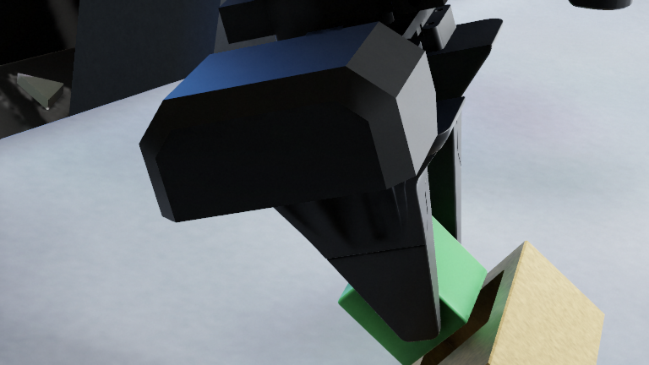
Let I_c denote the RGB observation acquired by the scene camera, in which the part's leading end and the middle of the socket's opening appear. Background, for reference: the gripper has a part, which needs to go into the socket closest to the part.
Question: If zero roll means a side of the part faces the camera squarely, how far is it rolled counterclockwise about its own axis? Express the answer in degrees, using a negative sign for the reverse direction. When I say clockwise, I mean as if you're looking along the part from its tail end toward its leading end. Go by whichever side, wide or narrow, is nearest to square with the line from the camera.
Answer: -33
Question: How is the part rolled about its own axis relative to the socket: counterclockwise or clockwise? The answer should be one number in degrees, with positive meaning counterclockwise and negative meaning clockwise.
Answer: -6
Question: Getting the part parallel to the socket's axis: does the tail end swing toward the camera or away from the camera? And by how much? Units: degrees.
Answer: Away, 1°
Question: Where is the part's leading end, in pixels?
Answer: [450, 323]
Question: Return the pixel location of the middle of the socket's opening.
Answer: [459, 326]
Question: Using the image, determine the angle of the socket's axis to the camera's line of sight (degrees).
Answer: 77°
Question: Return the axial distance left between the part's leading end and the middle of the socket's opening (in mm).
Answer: 1.9 mm
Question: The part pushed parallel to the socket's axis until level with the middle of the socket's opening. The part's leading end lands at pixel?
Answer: [455, 327]
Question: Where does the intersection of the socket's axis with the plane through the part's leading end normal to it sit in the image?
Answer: [454, 321]
